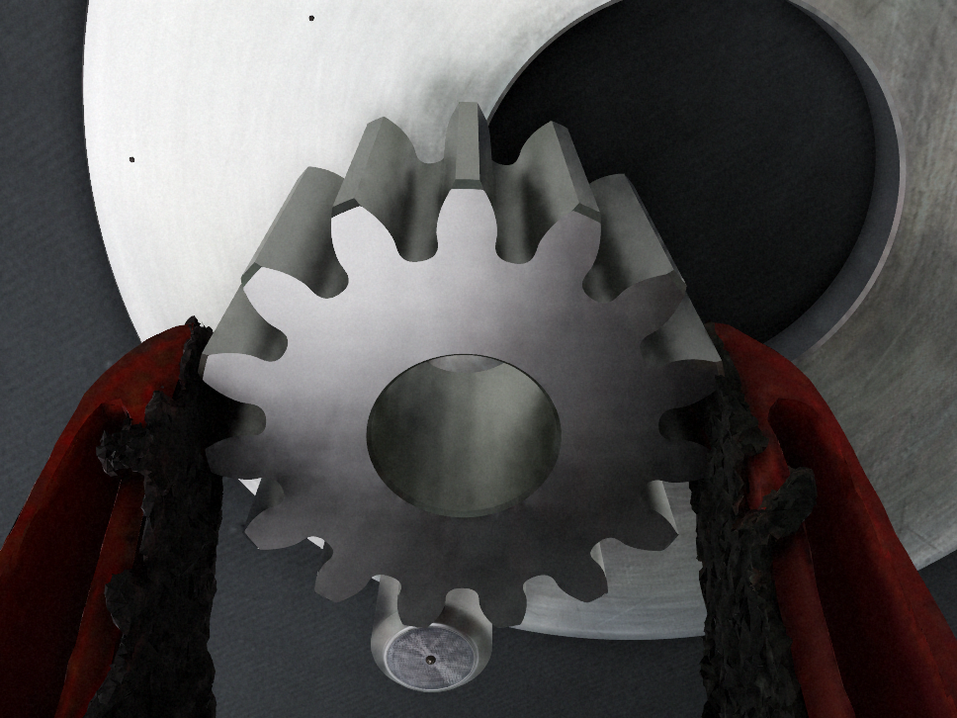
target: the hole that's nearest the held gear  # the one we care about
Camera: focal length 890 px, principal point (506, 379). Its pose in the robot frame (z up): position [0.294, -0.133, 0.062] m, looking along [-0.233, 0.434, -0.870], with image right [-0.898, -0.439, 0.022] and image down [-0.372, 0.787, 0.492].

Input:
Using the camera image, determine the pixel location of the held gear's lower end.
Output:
(465, 308)

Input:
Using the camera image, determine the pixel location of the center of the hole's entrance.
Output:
(683, 218)

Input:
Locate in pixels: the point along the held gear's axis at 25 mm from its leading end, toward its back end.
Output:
(464, 438)

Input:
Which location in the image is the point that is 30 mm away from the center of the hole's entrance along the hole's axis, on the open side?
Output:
(750, 331)

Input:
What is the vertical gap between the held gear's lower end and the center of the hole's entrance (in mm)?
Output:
15 mm

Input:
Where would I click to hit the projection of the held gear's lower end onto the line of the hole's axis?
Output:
(712, 267)

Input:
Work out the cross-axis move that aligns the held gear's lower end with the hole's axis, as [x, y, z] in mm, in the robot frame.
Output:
[-21.0, -15.1, 0.0]

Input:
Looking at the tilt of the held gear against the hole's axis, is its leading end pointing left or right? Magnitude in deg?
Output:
left, 1°

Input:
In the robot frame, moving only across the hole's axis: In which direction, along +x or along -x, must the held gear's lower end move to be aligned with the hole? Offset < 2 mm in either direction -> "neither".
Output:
-x
